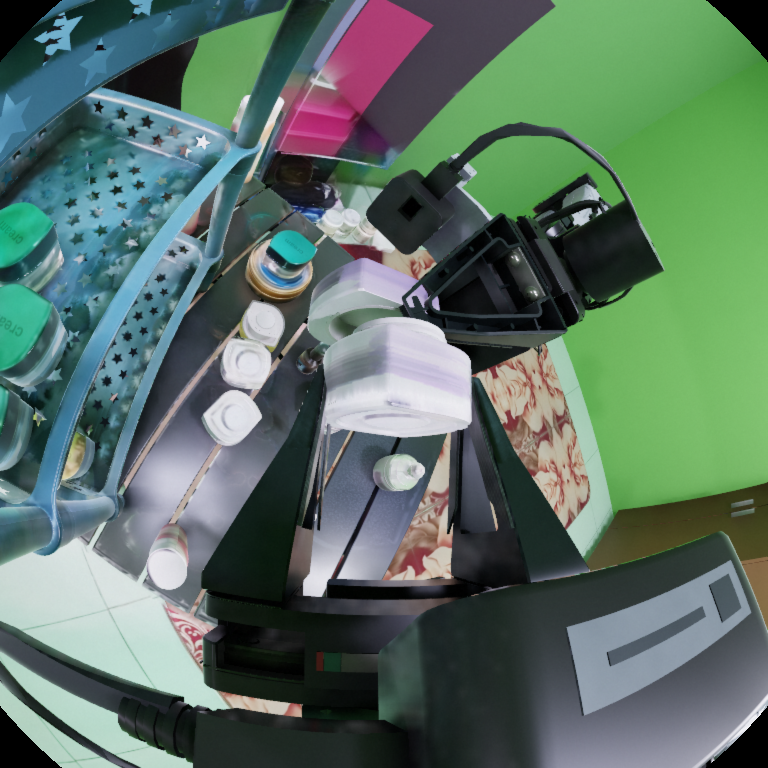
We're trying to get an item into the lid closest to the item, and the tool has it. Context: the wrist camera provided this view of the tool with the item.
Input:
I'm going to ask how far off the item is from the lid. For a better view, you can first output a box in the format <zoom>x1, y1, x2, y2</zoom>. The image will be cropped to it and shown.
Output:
<zoom>230, 220, 450, 440</zoom>
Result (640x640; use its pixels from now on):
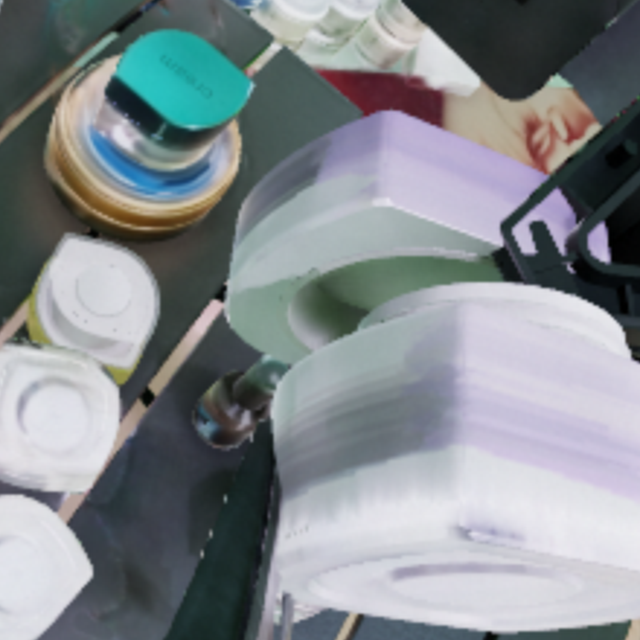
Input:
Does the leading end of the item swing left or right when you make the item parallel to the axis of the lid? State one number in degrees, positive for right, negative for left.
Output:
-1
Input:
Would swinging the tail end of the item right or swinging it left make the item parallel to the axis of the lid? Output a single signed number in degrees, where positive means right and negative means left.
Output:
1
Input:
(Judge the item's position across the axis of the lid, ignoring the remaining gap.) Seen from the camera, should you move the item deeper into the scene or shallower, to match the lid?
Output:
Deeper
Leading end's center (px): (490, 346)
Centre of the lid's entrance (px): (420, 324)
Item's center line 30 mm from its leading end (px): (485, 570)
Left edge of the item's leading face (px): (355, 342)
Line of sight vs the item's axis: 65°
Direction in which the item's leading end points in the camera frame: [0.03, -0.95, 0.30]
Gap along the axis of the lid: 7.2 mm
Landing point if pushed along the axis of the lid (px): (490, 298)
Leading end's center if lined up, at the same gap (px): (419, 371)
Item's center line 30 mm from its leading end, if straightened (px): (490, 569)
